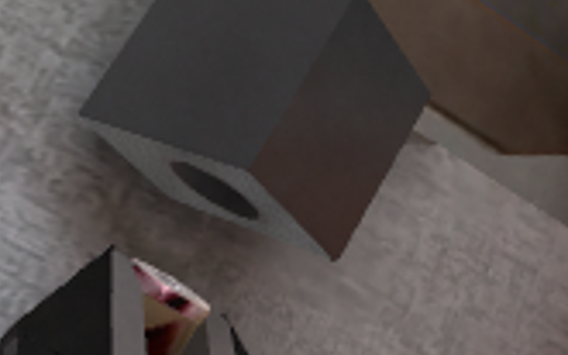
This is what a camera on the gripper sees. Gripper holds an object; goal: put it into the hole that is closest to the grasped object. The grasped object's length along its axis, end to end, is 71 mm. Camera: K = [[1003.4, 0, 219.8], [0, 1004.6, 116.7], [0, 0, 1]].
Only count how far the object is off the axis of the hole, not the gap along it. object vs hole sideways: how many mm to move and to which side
1.8 mm, left

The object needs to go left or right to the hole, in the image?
Left

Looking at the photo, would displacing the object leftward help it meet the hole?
Yes

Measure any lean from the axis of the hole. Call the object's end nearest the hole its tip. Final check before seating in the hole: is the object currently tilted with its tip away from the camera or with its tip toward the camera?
It is tilted with its tip 11.4° toward the camera.
